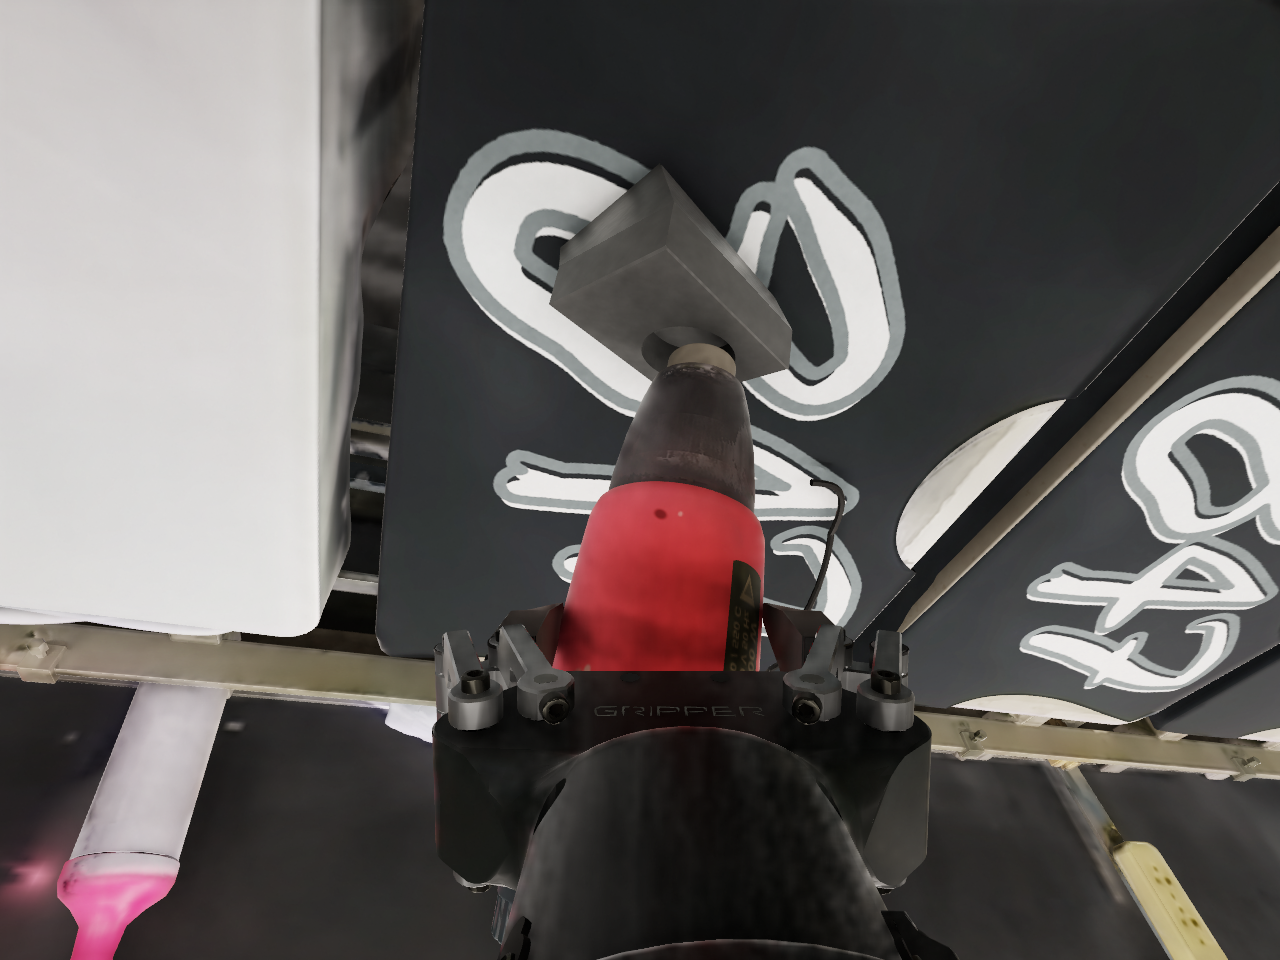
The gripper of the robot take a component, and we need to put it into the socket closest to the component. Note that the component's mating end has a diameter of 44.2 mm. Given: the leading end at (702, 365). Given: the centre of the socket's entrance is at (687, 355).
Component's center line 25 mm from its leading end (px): (695, 408)
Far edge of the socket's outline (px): (684, 380)
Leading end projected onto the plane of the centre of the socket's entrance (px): (704, 347)
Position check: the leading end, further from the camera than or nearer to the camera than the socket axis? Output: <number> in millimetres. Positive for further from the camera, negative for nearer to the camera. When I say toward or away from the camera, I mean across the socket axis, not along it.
-9.1
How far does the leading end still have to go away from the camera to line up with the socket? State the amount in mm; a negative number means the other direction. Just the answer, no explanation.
9.1
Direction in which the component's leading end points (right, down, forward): [0.17, -0.87, 0.47]
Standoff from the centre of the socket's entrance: 10.1 mm
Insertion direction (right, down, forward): [0.17, -0.92, 0.37]
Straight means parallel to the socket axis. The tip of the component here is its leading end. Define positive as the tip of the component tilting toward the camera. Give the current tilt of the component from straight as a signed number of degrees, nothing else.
-7
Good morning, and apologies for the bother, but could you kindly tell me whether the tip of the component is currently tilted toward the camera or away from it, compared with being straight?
Away
